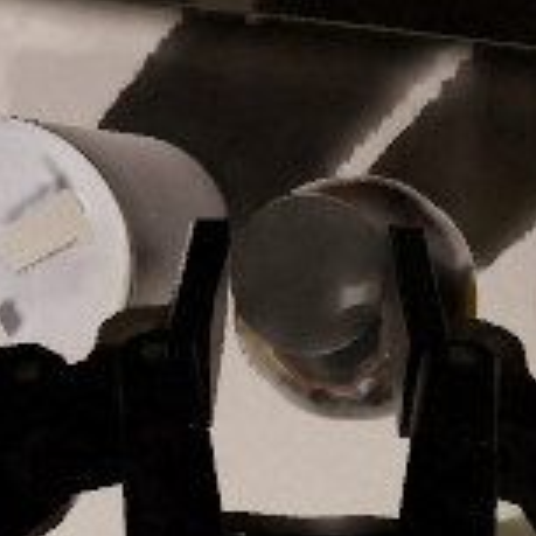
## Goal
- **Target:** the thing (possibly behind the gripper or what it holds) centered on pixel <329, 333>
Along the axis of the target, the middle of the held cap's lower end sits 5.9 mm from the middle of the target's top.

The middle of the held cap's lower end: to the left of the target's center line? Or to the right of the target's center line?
Left

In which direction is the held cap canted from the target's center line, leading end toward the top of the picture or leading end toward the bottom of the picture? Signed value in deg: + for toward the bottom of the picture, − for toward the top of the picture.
0

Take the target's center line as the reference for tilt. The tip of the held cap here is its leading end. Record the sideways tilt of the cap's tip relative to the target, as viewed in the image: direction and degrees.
Left, 9°

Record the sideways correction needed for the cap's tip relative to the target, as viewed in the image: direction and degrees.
Right, 9°

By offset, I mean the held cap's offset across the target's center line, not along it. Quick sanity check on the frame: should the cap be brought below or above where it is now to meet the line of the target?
Below

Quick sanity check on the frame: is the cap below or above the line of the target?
Above

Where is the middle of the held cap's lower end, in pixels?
[307, 266]

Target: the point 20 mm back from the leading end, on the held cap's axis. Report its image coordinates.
[310, 276]

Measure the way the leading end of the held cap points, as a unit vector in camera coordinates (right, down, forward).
[-0.03, 0.02, 1.00]

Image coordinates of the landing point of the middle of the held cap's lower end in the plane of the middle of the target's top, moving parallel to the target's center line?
[310, 264]
